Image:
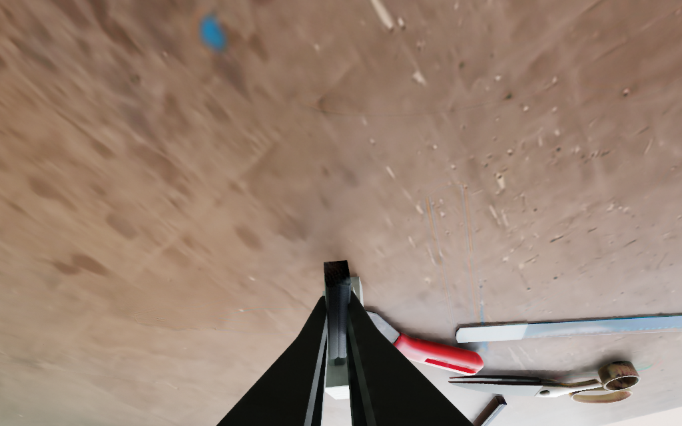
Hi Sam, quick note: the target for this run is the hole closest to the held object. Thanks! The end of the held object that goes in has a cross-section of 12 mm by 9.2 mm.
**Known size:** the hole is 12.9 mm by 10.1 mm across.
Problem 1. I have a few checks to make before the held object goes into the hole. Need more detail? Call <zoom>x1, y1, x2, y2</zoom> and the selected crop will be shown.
<zoom>270, 300, 390, 420</zoom>
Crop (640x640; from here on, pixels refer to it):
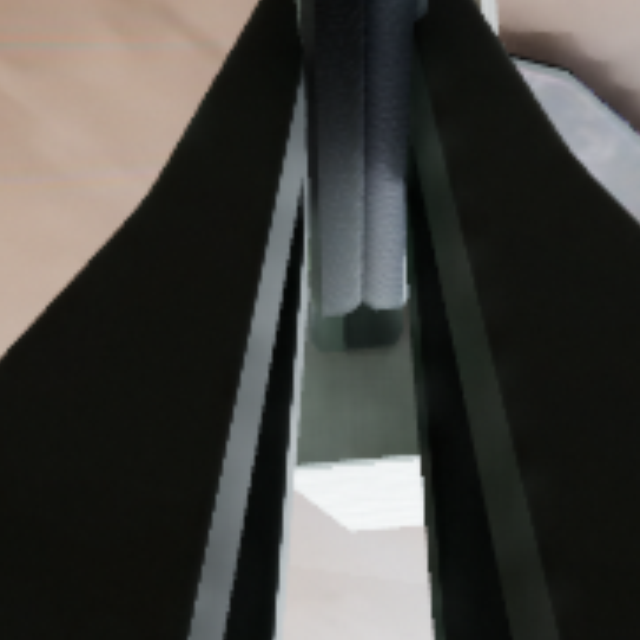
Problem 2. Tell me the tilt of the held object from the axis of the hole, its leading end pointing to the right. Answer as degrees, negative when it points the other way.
-11.7
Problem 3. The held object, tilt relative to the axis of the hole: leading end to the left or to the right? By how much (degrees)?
Left, 11.7°
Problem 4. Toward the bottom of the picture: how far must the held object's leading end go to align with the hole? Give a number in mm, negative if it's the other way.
-2
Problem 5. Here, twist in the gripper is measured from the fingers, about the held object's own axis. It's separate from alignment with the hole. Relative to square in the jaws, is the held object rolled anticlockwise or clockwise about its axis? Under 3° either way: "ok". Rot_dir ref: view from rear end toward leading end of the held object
Anticlockwise
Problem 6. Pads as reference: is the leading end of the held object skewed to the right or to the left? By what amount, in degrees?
0.0°
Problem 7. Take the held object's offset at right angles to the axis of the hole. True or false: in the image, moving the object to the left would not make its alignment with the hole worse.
True
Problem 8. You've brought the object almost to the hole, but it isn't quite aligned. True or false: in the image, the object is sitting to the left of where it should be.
False
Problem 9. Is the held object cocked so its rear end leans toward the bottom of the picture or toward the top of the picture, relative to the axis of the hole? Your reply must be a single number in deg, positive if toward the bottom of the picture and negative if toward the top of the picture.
-7.5
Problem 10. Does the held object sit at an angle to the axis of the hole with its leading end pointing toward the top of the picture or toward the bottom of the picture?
Down
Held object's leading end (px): (355, 245)
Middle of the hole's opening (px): (355, 281)
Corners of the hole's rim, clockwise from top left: (309, 221), (397, 212), (404, 345), (310, 354)
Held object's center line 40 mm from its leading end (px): (358, 9)
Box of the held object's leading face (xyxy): [303, 179, 412, 318]
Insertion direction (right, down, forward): [0.19, 0.69, 0.70]
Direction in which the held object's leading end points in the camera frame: [-0.02, 0.79, 0.62]
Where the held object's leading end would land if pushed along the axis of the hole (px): (394, 304)
